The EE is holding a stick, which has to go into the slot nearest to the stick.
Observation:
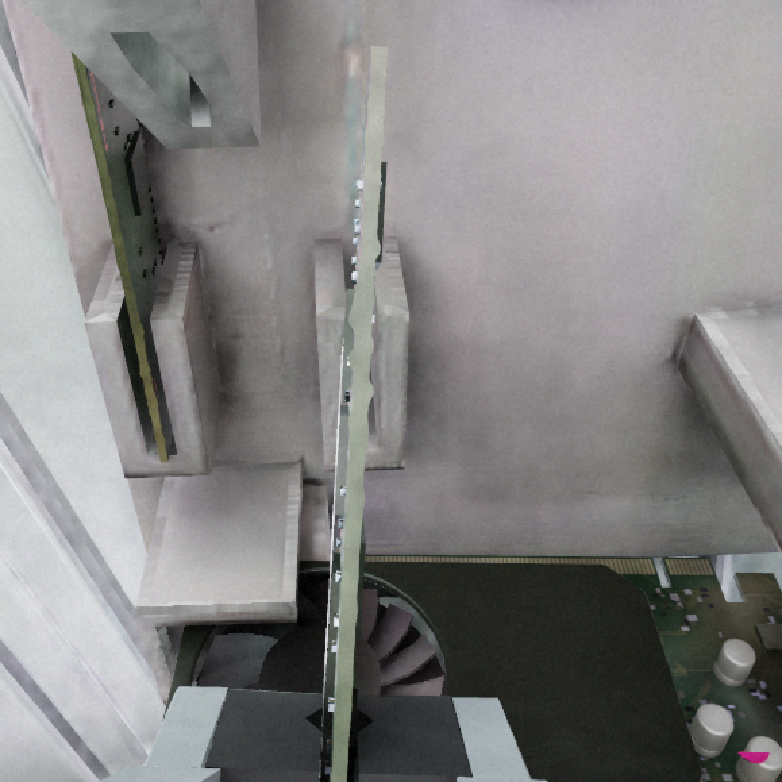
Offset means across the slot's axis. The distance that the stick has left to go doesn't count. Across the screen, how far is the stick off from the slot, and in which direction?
19 mm to the right
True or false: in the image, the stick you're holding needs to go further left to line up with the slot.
True
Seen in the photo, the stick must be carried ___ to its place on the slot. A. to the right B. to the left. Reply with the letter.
B
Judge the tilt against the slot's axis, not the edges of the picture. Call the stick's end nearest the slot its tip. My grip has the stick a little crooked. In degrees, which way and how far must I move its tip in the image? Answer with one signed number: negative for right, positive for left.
5°
